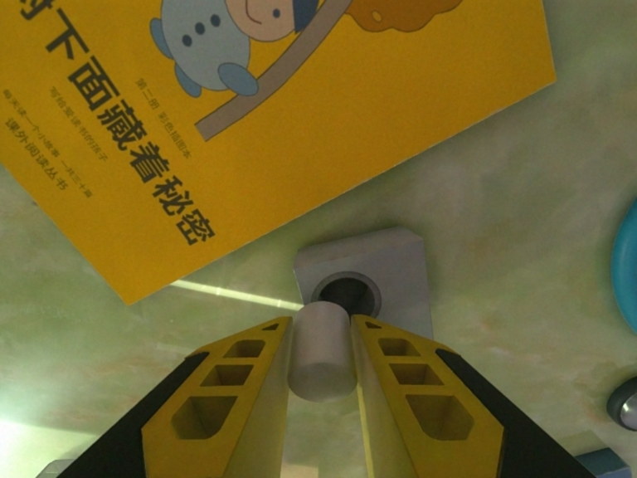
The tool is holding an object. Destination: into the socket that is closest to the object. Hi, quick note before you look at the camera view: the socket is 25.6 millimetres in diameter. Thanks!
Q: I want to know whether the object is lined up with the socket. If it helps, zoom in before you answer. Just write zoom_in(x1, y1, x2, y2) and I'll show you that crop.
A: zoom_in(230, 240, 390, 400)
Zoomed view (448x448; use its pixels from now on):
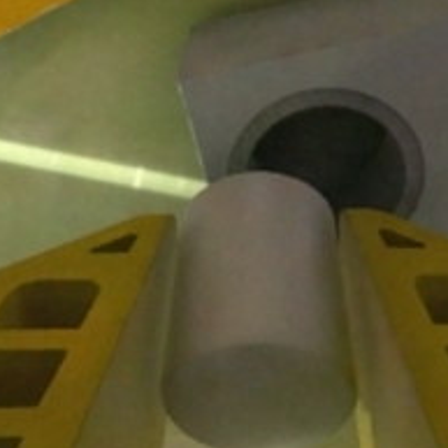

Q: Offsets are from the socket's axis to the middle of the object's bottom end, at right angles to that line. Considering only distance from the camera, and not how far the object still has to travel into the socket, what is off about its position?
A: It is too far from the camera

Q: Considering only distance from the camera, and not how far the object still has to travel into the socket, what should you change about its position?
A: Move it closer to the camera

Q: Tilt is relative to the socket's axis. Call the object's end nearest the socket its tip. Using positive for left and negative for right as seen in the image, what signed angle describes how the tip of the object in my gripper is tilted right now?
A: -1.6°

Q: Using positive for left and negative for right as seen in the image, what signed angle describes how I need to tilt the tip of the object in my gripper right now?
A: 1.6°

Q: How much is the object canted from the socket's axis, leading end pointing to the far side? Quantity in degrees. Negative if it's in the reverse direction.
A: -11.3

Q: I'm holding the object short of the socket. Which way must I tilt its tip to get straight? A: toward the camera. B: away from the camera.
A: B
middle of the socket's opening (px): [325, 178]
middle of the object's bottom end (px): [258, 229]
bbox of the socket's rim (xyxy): [245, 105, 406, 246]
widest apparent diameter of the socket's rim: 162 px
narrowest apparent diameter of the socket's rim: 140 px
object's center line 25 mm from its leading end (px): [259, 397]
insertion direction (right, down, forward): [0.00, -0.28, 0.96]
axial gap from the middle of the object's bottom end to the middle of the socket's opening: 3.2 mm
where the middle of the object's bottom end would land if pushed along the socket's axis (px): [257, 216]
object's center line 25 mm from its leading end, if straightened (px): [260, 369]
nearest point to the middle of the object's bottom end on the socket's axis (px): [328, 190]
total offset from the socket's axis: 12.9 mm
